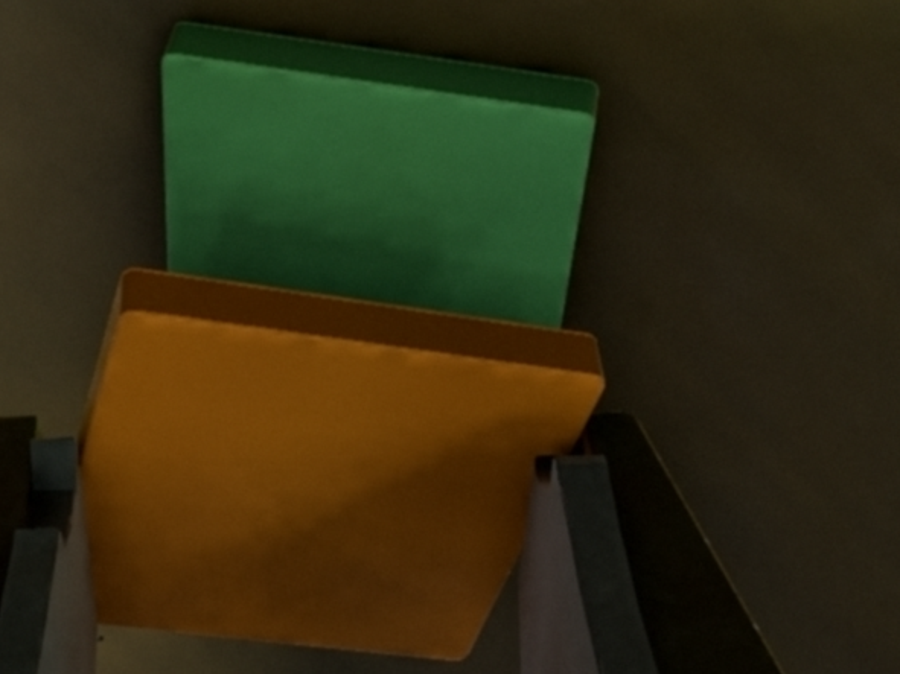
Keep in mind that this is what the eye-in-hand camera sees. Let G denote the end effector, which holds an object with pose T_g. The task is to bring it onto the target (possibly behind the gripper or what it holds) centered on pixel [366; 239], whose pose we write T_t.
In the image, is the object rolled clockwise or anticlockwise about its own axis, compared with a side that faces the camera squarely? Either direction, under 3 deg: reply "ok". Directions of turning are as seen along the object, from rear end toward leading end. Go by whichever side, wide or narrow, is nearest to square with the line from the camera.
clockwise
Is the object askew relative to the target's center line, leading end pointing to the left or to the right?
left
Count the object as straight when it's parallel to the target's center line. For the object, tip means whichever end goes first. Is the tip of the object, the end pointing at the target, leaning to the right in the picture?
No
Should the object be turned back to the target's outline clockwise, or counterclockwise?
counterclockwise
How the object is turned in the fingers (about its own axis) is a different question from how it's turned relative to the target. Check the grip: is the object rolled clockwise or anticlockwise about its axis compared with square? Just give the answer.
clockwise
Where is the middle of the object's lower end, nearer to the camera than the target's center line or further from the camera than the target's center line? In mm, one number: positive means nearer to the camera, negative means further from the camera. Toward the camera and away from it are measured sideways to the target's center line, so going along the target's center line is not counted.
0
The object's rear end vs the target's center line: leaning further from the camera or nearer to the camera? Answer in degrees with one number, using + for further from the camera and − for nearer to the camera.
-3.7
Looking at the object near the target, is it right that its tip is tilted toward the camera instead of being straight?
No
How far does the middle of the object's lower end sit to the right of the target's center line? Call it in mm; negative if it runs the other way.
0
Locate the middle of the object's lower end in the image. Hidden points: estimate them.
(308, 456)
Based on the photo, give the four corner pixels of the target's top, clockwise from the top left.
(158, 53), (597, 117), (549, 402), (168, 343)
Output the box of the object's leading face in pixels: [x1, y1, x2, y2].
[40, 263, 599, 615]
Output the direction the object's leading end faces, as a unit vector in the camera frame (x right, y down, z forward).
[-0.08, -0.64, 0.76]
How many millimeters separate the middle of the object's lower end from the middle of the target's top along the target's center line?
17 mm
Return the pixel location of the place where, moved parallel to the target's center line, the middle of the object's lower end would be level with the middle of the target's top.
(359, 236)
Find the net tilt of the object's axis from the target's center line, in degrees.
13.0
